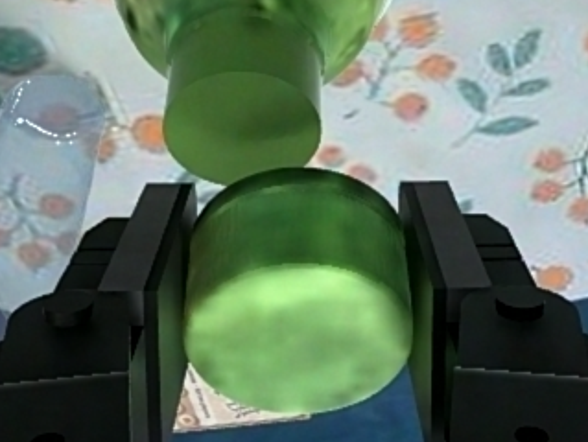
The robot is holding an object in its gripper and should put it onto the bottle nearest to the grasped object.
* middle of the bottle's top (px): [242, 132]
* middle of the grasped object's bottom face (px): [298, 246]
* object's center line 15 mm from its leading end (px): [298, 333]
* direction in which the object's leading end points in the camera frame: [-0.02, -0.52, 0.85]
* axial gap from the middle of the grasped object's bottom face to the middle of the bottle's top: 22.8 mm
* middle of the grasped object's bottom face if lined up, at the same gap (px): [234, 246]
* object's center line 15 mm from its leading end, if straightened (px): [298, 338]
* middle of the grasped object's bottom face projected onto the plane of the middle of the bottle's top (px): [298, 132]

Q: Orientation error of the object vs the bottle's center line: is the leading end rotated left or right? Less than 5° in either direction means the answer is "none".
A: none

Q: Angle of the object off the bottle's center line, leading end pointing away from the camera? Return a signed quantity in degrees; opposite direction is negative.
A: +4

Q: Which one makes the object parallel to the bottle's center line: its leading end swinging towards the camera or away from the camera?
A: towards
